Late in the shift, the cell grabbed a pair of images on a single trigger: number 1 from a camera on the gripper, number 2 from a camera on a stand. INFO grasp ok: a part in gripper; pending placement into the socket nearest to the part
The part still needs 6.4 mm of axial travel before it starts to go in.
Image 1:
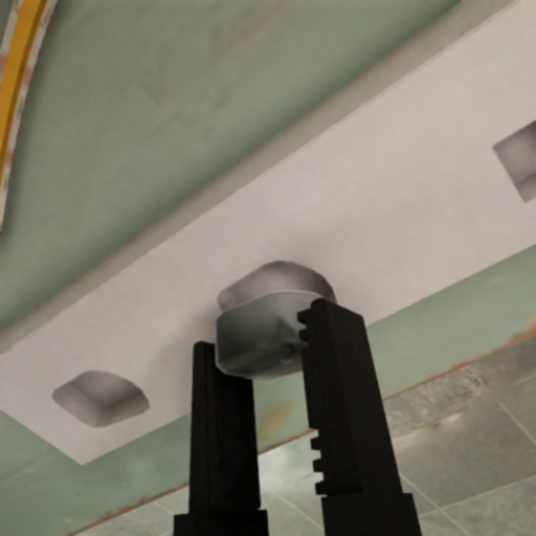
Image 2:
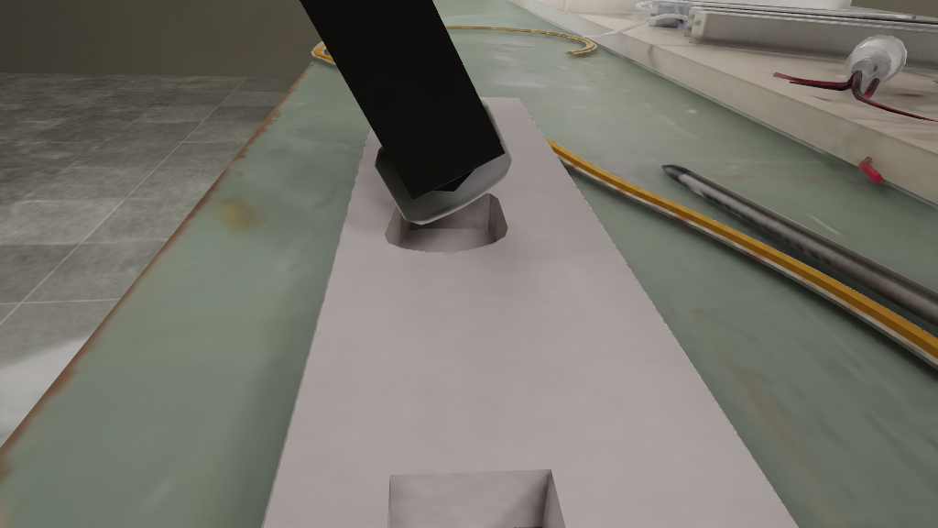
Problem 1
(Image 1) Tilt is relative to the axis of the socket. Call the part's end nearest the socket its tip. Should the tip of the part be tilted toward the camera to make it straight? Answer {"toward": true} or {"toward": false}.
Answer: {"toward": false}

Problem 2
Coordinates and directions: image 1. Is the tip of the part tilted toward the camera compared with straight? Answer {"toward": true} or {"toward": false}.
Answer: {"toward": true}

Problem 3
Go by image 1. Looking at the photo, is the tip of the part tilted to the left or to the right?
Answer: To the left.

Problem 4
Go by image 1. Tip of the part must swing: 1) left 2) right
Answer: 2

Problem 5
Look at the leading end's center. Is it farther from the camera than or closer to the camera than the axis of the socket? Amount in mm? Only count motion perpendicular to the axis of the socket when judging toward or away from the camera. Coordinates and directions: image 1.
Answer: Closer, 3.6 mm

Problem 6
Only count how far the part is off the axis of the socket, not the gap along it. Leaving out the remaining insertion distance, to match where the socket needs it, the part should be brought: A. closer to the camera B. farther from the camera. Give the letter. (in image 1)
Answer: B

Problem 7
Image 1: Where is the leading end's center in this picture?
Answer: (277, 307)

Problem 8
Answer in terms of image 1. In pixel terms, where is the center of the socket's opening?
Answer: (278, 302)

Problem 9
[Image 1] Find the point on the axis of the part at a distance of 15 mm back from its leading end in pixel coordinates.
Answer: (283, 367)

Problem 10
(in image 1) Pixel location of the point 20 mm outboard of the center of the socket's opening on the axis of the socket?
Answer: (272, 357)

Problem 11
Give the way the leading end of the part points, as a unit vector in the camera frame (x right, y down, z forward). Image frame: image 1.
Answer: [-0.08, -0.90, 0.43]

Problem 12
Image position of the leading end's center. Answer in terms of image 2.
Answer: (462, 192)

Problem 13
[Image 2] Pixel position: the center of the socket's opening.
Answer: (446, 218)

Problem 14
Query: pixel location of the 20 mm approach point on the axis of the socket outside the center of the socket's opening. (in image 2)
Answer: (448, 115)

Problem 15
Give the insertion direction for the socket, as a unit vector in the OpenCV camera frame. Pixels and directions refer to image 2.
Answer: [-0.04, 0.87, 0.49]

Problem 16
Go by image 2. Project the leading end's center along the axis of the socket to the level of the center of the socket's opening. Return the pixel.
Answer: (461, 223)

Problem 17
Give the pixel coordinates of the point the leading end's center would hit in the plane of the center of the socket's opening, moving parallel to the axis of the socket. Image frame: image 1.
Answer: (279, 291)
